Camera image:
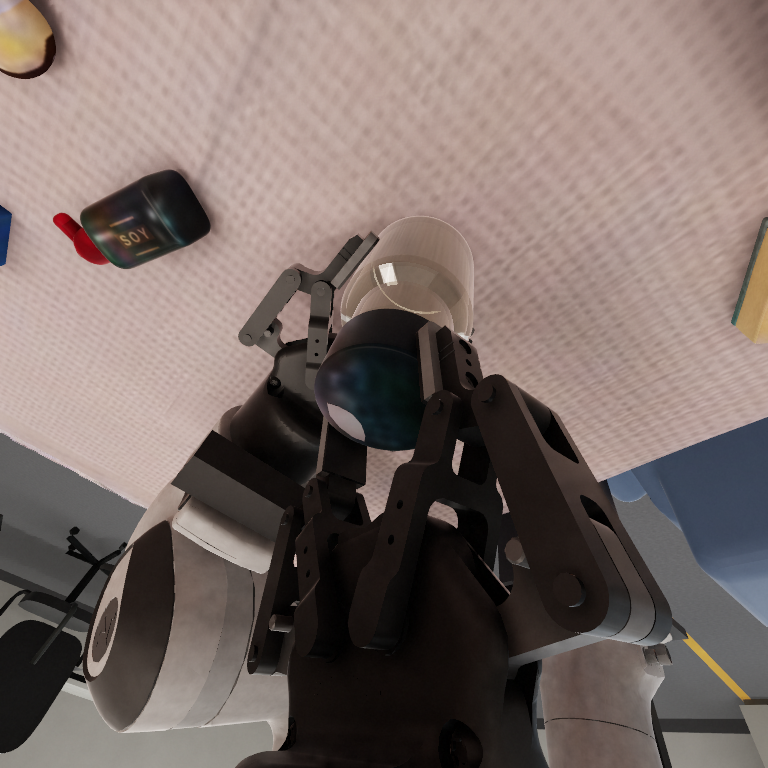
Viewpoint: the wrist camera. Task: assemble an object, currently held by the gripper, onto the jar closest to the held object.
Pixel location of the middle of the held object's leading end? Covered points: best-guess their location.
(393, 364)
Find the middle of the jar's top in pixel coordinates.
(395, 355)
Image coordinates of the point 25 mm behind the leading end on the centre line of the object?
(383, 399)
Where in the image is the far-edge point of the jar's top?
(383, 395)
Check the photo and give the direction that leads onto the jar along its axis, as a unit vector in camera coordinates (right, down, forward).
[0.19, -0.62, 0.76]
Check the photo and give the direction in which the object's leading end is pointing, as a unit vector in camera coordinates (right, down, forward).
[0.19, -0.63, 0.75]
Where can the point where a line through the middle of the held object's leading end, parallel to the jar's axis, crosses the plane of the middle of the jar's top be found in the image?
(397, 352)
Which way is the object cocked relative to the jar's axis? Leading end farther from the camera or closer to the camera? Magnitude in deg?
closer, 1°
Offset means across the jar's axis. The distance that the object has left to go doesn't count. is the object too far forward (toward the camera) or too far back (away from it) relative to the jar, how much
too far forward, 2.5 mm
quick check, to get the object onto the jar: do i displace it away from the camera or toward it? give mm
away from the camera, 2.5 mm
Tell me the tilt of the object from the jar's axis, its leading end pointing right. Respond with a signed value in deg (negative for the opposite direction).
0
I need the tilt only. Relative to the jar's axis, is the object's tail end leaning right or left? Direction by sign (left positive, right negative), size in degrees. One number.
0
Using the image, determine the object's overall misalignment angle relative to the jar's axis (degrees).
1°
